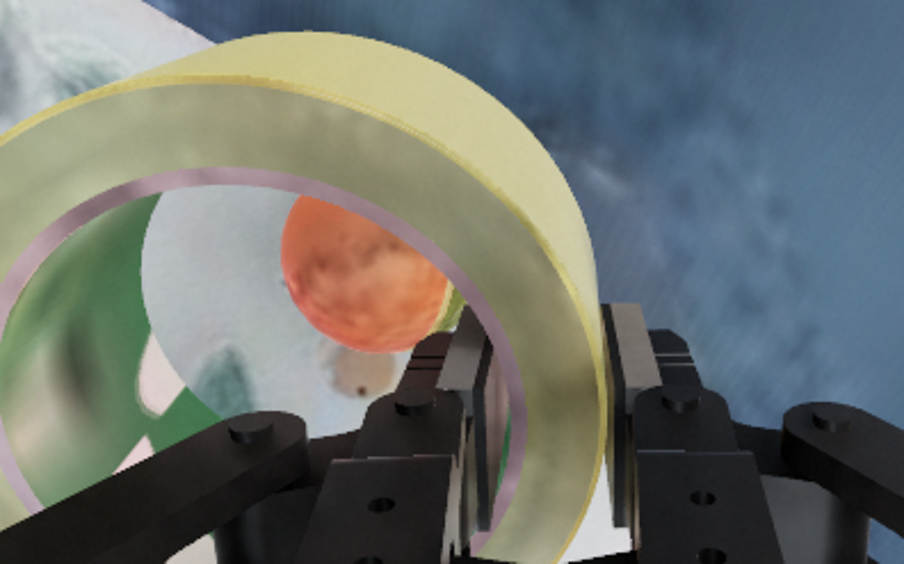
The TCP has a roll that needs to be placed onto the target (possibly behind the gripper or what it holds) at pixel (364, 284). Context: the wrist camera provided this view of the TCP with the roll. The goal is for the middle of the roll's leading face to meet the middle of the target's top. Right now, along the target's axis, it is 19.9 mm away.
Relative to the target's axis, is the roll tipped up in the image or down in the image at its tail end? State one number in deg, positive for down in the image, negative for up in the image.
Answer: +4

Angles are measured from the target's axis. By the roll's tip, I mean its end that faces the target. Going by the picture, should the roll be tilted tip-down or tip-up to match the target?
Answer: tip-down

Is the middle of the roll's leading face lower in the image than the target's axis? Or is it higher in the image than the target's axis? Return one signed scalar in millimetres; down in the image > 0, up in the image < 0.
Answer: -3.4

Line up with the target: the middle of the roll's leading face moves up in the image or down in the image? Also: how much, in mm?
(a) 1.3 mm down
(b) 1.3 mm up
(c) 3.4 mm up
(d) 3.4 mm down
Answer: d

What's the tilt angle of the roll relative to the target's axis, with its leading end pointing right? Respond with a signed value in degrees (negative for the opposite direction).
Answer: 0

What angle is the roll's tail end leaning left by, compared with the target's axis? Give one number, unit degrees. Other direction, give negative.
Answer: 0

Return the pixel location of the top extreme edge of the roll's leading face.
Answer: [303, 30]

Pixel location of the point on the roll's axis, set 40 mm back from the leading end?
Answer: [275, 400]

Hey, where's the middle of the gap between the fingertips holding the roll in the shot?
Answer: [553, 372]

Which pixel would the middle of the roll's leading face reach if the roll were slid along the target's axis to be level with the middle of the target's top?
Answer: [358, 270]

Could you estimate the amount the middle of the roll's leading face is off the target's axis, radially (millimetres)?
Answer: 3.6 mm
